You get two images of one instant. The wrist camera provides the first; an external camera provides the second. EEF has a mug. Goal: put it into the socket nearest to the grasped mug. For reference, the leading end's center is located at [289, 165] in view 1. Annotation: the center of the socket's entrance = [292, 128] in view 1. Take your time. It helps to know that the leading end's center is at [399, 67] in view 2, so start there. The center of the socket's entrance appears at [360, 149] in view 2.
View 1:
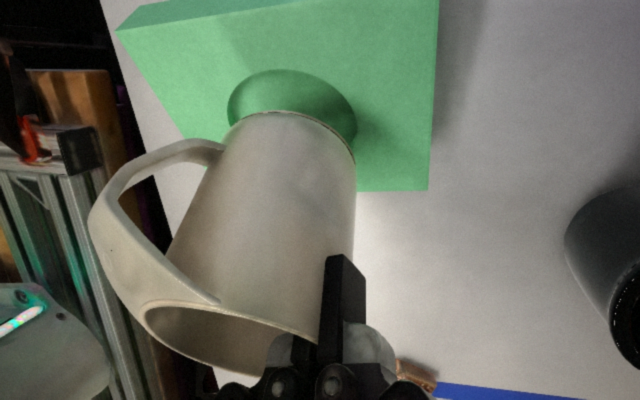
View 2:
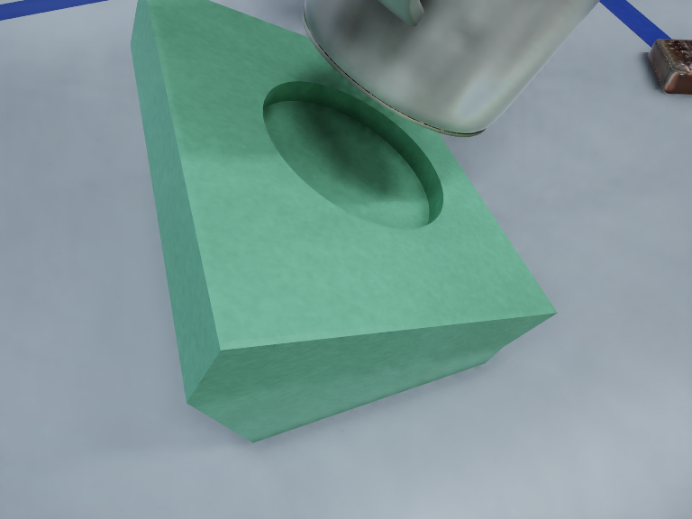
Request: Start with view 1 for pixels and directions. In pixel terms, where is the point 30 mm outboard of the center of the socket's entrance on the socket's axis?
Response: [282, 162]

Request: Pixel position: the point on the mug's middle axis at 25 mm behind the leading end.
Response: [280, 198]

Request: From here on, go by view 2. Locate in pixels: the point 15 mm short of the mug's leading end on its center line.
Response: [423, 26]

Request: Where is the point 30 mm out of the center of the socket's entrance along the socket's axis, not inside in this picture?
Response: [403, 86]

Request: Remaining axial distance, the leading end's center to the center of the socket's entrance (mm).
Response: 34 mm

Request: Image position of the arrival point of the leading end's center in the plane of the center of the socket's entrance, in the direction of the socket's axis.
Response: [353, 139]

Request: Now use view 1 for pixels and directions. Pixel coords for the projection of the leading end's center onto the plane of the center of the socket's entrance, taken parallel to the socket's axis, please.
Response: [299, 126]

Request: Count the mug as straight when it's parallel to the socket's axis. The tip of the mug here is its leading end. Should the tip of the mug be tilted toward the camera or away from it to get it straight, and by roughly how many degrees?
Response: Toward the camera, 2°

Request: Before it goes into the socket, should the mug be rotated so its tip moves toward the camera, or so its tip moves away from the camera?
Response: It should be rotated so its tip moves toward the camera.

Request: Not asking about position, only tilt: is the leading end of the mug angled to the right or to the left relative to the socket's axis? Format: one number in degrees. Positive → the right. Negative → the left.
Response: 0

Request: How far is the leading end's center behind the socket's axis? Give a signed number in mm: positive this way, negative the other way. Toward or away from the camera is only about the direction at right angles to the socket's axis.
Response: -4

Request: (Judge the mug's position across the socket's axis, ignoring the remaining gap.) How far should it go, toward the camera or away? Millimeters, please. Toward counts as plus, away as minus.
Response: -4 mm

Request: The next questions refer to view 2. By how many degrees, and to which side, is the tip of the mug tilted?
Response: 2° to the right
